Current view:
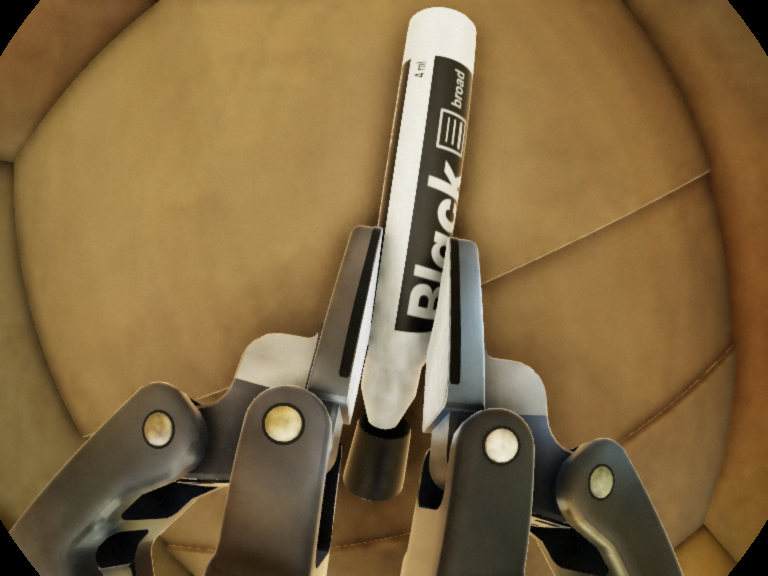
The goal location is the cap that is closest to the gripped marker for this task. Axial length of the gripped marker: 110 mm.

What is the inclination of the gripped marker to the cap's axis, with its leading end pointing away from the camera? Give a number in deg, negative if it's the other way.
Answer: 1

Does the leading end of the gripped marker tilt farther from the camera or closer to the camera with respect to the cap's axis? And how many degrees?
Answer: farther, 1°

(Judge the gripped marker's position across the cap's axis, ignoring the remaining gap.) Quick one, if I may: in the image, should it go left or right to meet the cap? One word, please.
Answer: right

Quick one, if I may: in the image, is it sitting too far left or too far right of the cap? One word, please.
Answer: left

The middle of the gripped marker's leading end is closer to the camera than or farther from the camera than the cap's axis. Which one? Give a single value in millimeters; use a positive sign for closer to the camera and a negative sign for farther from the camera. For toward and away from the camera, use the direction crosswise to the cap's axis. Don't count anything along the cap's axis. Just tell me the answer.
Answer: 3

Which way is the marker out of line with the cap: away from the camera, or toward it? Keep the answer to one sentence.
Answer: It is out of line toward the camera.
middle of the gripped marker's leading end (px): (382, 420)
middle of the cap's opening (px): (384, 425)
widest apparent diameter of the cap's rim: 52 px
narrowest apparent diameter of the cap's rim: 27 px
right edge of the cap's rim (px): (410, 429)
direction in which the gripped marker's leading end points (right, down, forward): [-0.15, 0.98, 0.15]
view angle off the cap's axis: 58°
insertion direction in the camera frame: [-0.16, 0.98, 0.13]
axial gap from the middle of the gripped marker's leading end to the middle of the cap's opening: 3 mm
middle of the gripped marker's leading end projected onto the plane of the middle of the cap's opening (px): (381, 429)
